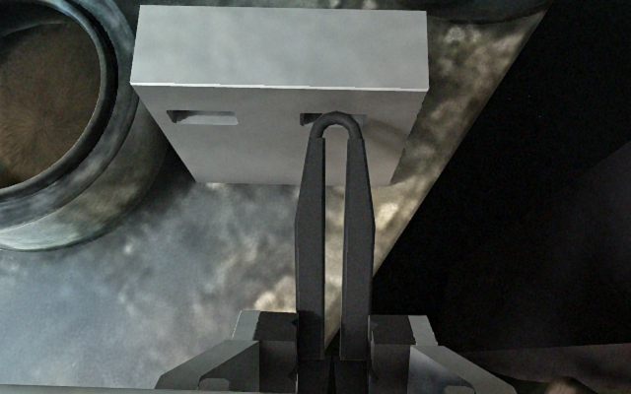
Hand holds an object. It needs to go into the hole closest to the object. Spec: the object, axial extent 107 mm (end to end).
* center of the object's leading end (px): (336, 111)
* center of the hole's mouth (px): (333, 120)
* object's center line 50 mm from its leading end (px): (333, 282)
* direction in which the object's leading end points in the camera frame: [0.03, -0.96, 0.28]
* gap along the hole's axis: 2 mm
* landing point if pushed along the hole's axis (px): (336, 104)
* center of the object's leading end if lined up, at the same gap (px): (333, 127)
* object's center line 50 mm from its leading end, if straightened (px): (333, 282)

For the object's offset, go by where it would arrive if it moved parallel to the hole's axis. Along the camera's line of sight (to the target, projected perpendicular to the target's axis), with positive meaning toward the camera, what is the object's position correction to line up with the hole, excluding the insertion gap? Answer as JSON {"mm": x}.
{"mm": -11}

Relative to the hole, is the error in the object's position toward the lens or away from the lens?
Toward the lens

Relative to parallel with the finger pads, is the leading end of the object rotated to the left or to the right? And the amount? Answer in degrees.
0 deg
